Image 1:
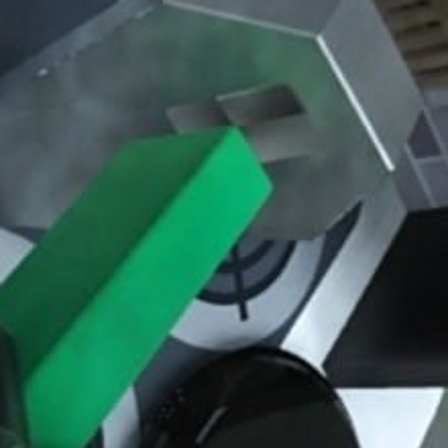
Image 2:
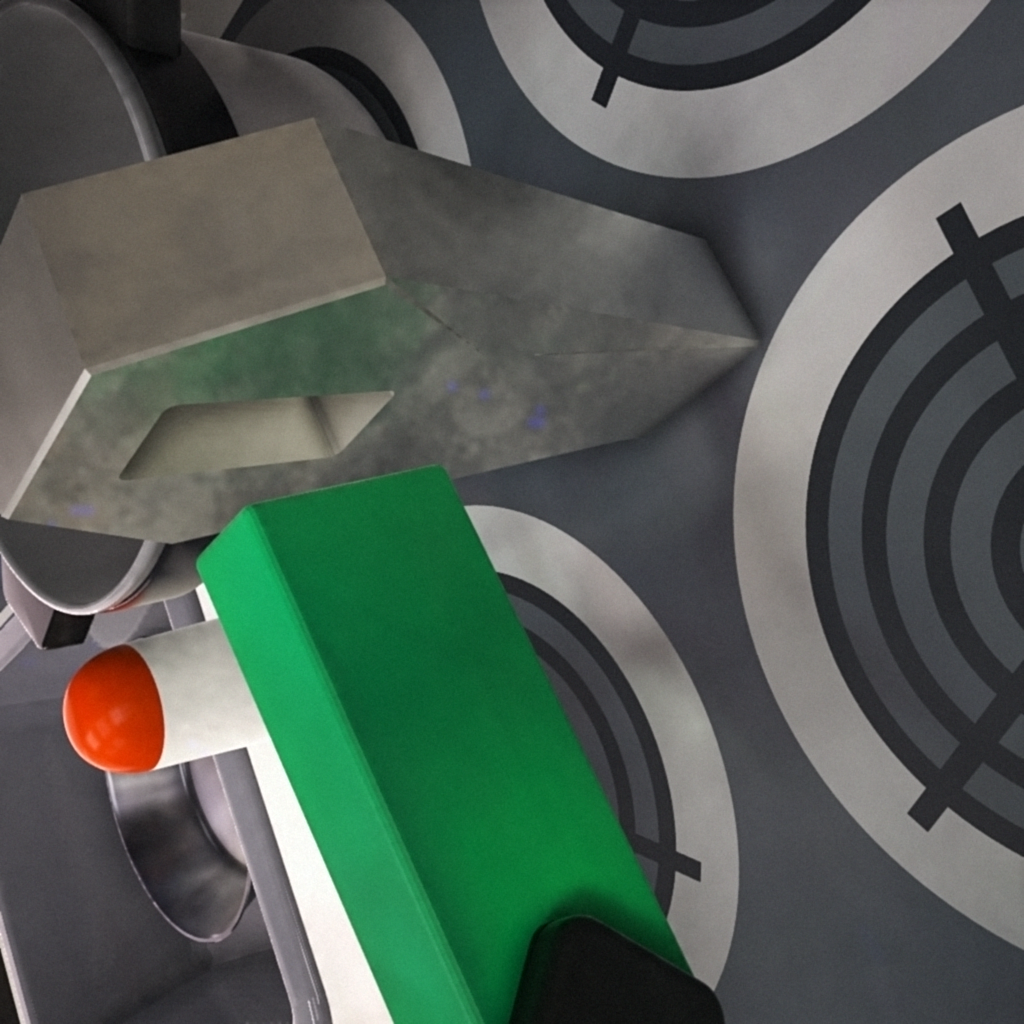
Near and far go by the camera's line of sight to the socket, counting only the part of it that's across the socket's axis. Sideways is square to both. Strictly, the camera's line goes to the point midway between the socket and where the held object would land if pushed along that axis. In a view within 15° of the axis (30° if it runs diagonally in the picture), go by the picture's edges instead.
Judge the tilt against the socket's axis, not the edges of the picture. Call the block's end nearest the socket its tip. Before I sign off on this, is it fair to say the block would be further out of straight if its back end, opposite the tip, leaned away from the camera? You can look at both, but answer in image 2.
Yes
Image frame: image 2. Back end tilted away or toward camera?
away
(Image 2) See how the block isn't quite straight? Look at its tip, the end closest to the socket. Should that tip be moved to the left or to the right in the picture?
Right
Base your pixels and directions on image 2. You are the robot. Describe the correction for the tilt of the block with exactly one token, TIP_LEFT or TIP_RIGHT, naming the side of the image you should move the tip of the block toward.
TIP_RIGHT
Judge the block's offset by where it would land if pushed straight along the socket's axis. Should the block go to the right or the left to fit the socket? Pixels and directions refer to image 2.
It should go to the left.
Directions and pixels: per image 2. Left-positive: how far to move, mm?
3.2 mm
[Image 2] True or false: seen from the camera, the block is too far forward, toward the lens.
False
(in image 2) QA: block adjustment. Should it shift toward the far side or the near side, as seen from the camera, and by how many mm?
Near side, 3.4 mm
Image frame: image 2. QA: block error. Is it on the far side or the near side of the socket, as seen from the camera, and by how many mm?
Far side, 3.4 mm
